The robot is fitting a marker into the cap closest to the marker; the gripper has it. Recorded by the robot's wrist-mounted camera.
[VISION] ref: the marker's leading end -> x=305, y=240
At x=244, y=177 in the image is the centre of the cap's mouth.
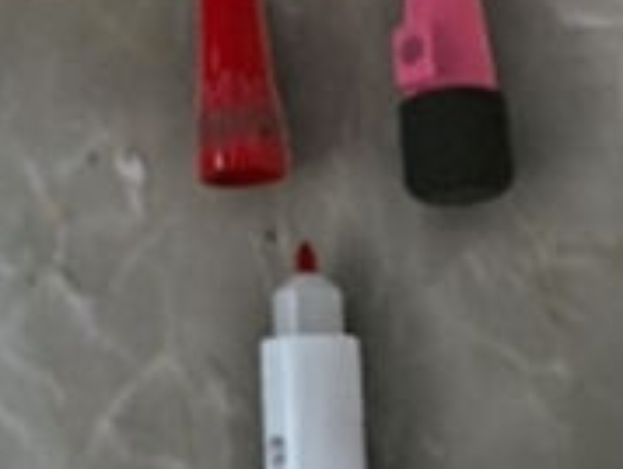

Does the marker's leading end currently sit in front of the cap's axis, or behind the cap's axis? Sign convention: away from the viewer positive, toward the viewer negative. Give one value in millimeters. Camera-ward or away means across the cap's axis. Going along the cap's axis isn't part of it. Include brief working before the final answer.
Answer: Leading end at x=305, y=240, cap at x=244, y=177
Gap along the axis ≈ 10.0 mm
Pushed straight in, it lands at x=298, y=175
Its miss has a component of 2.9 px away from the viewer
Scale that way ≈ 1.68 px/mm
Offset = 2.9 / 1.68 = 1.7 mm
=> 1.7
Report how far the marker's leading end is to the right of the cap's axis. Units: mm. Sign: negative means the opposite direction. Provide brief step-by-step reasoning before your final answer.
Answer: Leading end at x=305, y=240, cap at x=244, y=177
Gap along the axis ≈ 10.0 mm
Pushed straight in, it lands at x=298, y=175
Its miss has a component of 53.6 px to the right
Scale that way ≈ 6.72 px/mm
Offset = 53.6 / 6.72 = 8.0 mm
=> 8.0
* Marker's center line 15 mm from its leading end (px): x=309, y=340
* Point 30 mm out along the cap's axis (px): x=265, y=378
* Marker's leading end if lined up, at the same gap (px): x=250, y=243
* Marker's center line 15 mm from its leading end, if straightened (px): x=316, y=340
